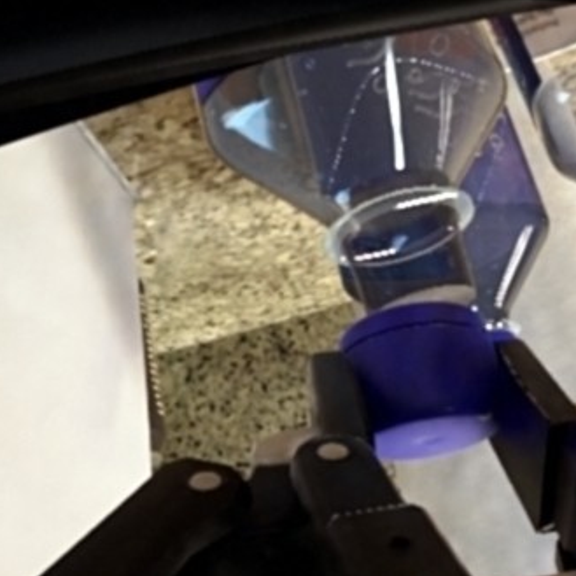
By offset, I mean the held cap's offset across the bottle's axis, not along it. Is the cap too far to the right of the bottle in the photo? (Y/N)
N
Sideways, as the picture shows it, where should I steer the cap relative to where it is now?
Further right
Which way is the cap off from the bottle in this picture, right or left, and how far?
Left, 3 mm
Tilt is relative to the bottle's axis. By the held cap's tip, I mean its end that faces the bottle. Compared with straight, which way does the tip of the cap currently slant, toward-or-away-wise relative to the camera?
Away from the camera
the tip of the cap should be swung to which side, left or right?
left
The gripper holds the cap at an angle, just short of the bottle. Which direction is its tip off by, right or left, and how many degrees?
Right, 6 degrees
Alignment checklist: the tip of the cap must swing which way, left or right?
left
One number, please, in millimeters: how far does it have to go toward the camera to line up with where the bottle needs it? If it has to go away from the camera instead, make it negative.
-6 mm
